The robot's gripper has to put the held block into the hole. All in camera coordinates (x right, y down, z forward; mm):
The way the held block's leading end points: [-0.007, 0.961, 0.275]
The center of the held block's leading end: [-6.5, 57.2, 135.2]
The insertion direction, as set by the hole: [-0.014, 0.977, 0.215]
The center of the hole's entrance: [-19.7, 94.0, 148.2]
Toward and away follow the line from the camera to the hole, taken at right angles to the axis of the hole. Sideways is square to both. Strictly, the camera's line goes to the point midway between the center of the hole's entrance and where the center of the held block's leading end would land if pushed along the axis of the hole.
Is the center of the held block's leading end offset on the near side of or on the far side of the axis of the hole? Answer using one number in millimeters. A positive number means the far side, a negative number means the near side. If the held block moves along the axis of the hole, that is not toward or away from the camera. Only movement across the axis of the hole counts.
-5.9

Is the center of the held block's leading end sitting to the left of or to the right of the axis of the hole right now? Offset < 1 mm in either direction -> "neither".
right

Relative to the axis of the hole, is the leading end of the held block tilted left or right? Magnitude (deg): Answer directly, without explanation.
1° right

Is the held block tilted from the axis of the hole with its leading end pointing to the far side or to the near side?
far side
